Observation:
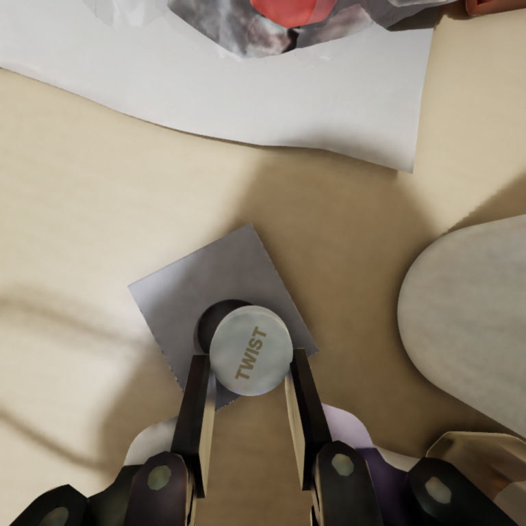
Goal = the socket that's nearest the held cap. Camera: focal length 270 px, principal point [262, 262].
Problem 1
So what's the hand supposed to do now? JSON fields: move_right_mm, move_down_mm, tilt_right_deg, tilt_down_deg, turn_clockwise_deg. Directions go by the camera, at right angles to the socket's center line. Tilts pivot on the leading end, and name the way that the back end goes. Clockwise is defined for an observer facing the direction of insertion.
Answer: {"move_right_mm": -8.5, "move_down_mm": -2.0, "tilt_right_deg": 3, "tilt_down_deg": 1, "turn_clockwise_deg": 0}

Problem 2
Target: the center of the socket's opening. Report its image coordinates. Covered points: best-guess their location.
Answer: [232, 336]

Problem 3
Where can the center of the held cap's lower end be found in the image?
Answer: [251, 342]

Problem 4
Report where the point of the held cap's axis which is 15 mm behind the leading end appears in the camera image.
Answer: [251, 350]

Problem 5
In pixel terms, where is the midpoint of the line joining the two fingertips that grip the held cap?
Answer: [250, 368]

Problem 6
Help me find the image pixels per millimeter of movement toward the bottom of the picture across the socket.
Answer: 2.3

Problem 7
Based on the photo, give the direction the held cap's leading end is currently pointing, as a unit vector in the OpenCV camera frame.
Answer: [-0.03, 0.09, 1.00]

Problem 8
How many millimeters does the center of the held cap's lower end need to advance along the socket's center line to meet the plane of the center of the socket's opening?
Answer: Can't tell exactly when looking along the axis: probably 0 to 6 mm. A look from the side would help.

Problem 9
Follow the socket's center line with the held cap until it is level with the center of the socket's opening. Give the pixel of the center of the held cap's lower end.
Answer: [251, 341]
